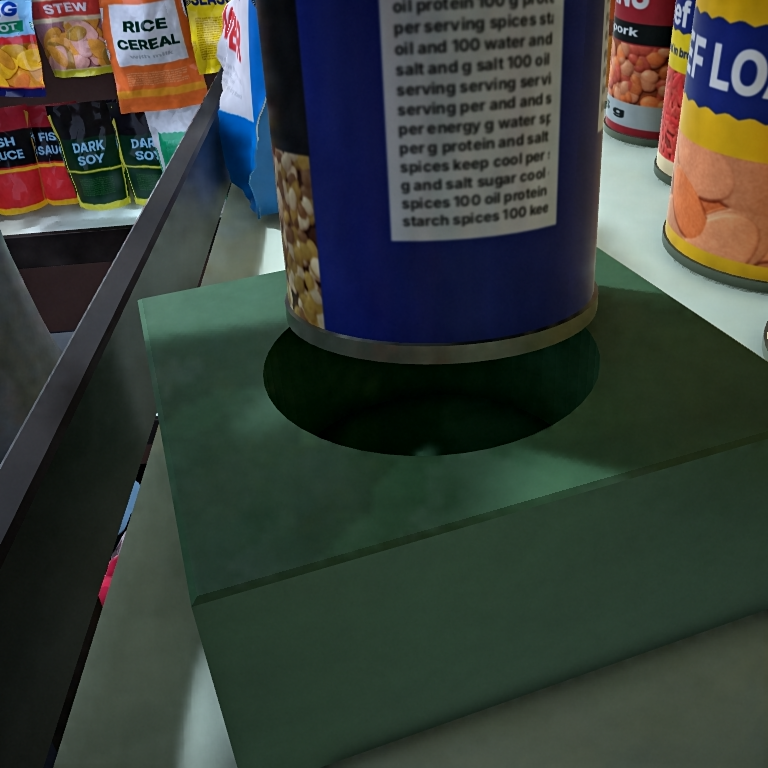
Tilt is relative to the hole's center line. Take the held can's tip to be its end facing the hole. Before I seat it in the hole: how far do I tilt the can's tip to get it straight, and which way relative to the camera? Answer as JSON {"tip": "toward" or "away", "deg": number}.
{"tip": "away", "deg": 7.5}

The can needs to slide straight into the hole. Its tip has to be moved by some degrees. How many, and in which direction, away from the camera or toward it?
7.5 degrees, away from the camera.

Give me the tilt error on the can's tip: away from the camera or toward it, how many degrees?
Toward the camera, 7.5°

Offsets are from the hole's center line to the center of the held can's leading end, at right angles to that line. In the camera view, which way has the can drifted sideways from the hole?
To the right

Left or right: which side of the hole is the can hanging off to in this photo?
right

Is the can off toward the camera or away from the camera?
away from the camera

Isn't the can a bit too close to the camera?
No
